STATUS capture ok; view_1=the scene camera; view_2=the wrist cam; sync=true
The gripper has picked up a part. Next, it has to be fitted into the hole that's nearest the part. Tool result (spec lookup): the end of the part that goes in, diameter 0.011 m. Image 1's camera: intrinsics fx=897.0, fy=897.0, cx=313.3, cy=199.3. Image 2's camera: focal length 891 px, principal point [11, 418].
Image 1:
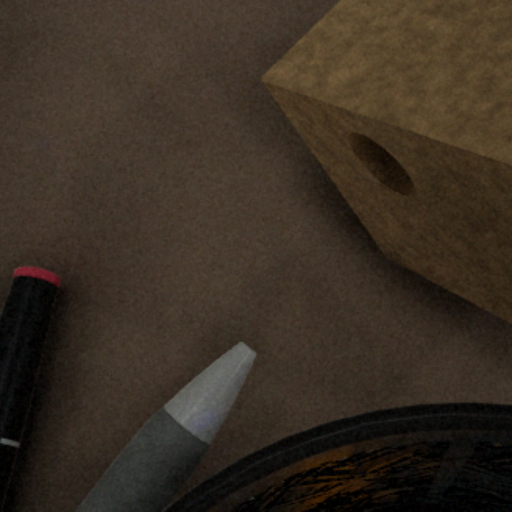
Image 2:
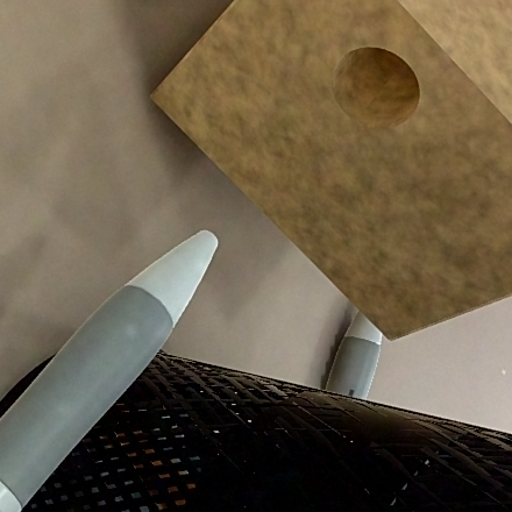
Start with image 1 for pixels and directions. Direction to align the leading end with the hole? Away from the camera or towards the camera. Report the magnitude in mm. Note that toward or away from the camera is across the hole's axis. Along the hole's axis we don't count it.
Towards, 8.3 mm

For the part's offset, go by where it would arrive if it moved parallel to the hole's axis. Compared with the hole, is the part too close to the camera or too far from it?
Too far
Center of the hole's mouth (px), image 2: [374, 89]
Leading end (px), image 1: [249, 347]
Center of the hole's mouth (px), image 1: [381, 164]

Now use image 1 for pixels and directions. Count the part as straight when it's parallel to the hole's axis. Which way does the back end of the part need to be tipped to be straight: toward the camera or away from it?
The back end needs to be tipped toward the camera.

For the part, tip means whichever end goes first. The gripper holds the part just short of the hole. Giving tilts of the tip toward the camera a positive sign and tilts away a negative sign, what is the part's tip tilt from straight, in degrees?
+4°
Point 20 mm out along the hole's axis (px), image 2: [311, 167]
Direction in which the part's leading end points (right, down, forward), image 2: [0.65, -0.72, 0.25]

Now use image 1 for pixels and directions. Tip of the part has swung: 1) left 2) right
1
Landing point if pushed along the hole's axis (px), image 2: [322, 102]
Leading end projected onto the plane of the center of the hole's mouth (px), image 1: [391, 195]
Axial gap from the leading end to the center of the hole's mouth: 35.1 mm
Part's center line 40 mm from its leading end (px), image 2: [40, 428]
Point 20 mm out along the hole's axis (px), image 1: [297, 253]
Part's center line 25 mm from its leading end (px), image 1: [147, 473]
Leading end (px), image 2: [209, 237]

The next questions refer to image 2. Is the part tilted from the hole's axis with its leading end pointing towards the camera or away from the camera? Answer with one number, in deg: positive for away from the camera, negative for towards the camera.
-6

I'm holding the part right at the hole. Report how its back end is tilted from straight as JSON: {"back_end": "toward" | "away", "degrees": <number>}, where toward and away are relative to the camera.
{"back_end": "away", "degrees": 6}

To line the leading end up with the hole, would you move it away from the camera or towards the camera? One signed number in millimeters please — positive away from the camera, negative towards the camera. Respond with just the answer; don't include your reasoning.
-8.1
